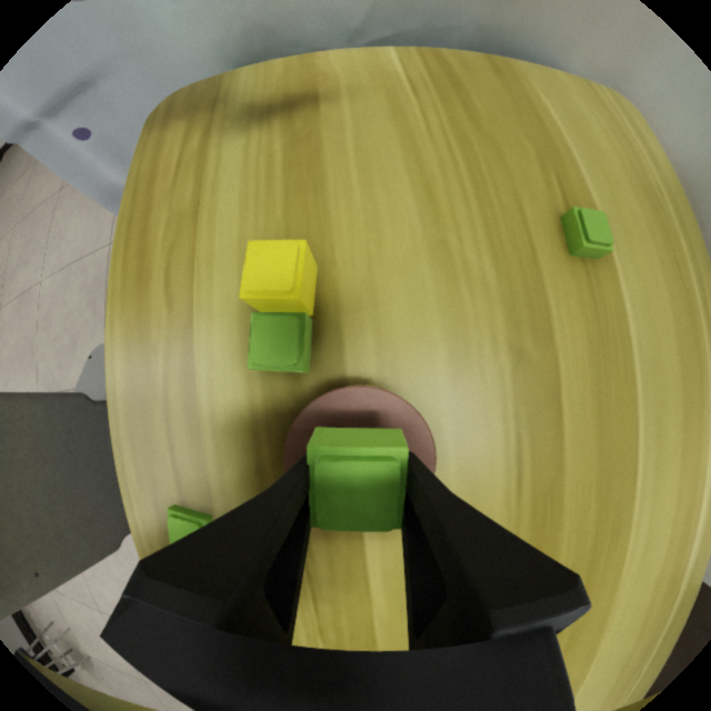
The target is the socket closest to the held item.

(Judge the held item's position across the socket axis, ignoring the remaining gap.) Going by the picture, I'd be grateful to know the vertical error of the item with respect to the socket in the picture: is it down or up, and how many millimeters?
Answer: Up, 5.8 mm
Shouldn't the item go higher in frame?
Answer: No
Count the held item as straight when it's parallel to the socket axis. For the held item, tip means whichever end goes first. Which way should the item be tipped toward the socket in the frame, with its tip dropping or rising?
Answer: dropping
